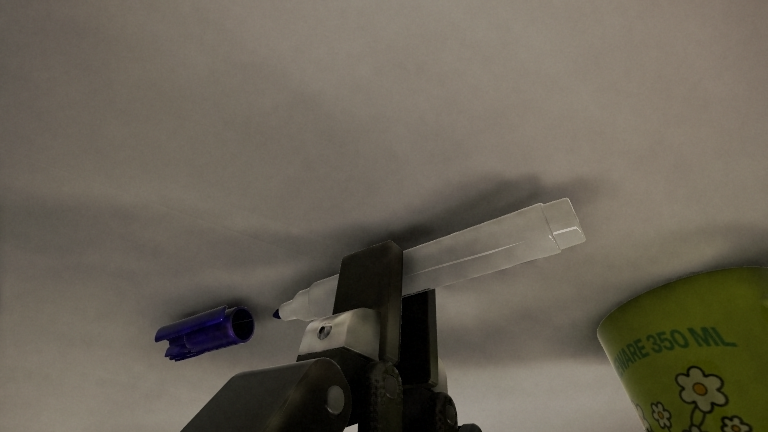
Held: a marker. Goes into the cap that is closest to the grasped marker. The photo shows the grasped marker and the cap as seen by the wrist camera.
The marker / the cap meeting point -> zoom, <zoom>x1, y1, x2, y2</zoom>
<zoom>200, 250, 330, 380</zoom>
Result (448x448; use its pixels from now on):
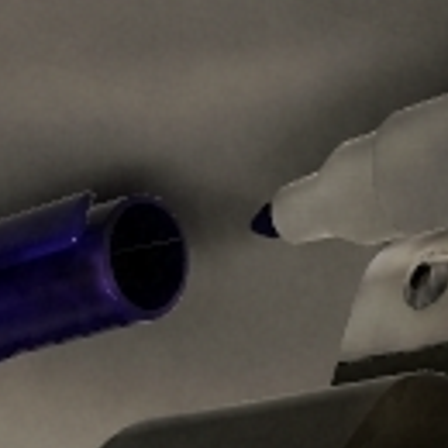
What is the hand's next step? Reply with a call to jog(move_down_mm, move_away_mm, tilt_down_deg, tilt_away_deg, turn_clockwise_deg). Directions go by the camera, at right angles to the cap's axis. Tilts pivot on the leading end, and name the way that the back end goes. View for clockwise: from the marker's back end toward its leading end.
jog(0.0, -4.6, 2, 14, 0)
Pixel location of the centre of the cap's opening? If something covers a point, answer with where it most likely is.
(148, 255)
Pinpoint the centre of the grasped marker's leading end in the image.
(253, 226)
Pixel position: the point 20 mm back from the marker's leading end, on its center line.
(366, 190)
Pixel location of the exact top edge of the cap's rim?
(138, 202)
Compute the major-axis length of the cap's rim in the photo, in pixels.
108
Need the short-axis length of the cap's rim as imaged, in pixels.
74
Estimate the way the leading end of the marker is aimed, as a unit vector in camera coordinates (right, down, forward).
[-0.81, 0.35, 0.47]
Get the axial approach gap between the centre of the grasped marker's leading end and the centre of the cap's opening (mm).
12
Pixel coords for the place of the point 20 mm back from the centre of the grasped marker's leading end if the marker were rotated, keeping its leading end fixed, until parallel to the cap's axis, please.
(392, 188)
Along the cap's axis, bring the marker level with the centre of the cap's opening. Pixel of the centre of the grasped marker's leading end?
(172, 249)
